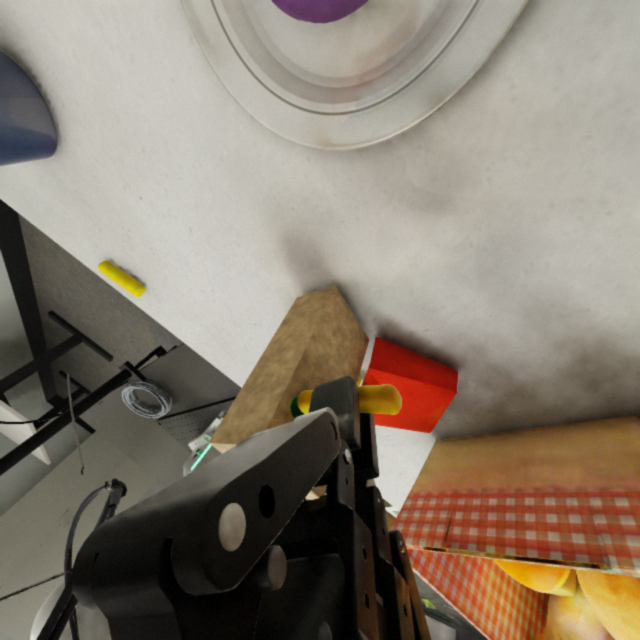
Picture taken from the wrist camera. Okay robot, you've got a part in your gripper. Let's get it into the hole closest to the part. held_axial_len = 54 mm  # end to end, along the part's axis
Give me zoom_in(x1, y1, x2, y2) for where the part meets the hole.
zoom_in(260, 340, 390, 470)
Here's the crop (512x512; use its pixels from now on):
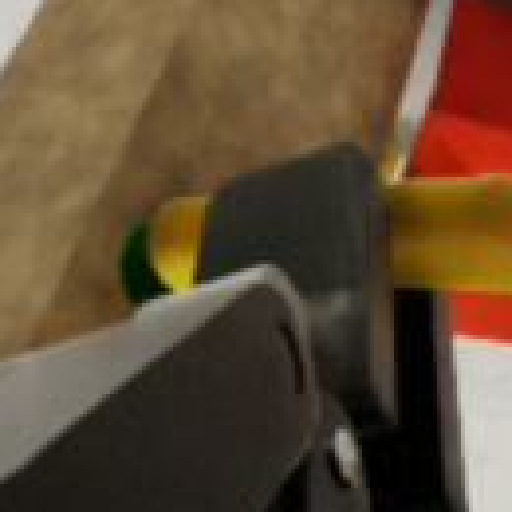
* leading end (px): (169, 249)
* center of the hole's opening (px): (158, 275)
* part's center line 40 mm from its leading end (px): (428, 239)
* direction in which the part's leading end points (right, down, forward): [-0.79, 0.19, 0.58]
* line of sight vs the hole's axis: 49°
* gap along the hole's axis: 1 mm
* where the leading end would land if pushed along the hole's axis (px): (165, 250)
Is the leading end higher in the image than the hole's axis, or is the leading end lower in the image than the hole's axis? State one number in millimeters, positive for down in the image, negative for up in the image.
-3
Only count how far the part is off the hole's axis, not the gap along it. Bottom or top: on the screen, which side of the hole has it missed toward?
top
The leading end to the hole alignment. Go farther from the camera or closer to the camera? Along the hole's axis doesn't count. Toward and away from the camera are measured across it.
closer
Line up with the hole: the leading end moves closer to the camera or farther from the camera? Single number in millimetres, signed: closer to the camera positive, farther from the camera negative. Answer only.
+1
